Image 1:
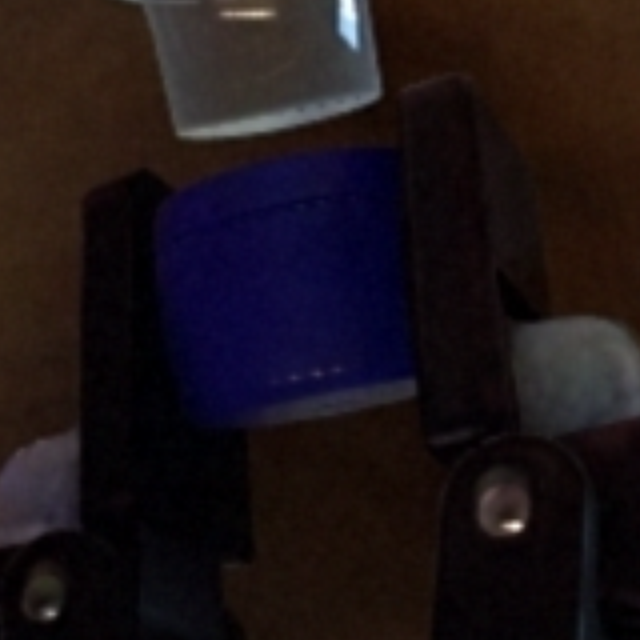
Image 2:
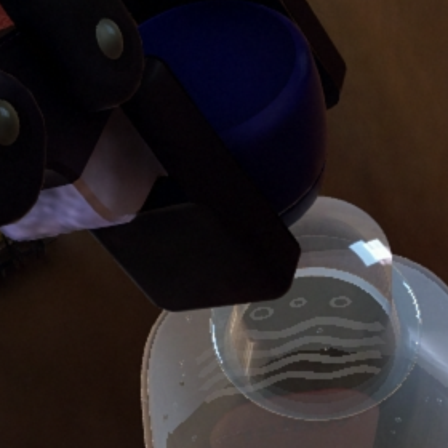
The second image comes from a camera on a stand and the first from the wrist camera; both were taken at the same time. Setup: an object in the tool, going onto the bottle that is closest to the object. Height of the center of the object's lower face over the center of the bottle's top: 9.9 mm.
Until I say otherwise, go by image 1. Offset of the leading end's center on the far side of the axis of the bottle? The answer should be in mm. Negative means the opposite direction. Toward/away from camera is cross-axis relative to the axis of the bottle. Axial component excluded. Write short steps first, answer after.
Image 1: leading end at (294,188), bottle at (279,114)
Image 2: leading end at (227,176), bottle at (311,259)
Let g be the gap along the axis, d the offset away from image 1's camera, and s the offset to the right in image 1
s ≈ 0.1 mm
In image 1 it looks 7.6 mm out along the axis: 0.99 g + 0.16 d = 7.6
In image 2 it looks -11.4 mm across the axis (right is positive): 0.82 d + 0.58 s = -11.4
Solving: g = 9.9 mm, d = -14.0 mm
=> -14.0
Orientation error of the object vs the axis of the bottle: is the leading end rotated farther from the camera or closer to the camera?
farther
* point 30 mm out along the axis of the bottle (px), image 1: (331,384)
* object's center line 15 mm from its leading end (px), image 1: (323,335)
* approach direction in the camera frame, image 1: [-0.18, -0.95, 0.25]
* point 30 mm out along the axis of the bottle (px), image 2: (306,125)
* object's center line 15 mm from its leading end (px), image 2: (206,103)
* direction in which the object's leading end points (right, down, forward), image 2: [0.27, 0.62, 0.74]
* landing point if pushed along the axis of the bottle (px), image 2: (233,216)
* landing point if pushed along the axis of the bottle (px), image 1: (275,92)
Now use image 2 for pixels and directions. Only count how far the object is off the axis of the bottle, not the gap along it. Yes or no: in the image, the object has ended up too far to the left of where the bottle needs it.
Yes
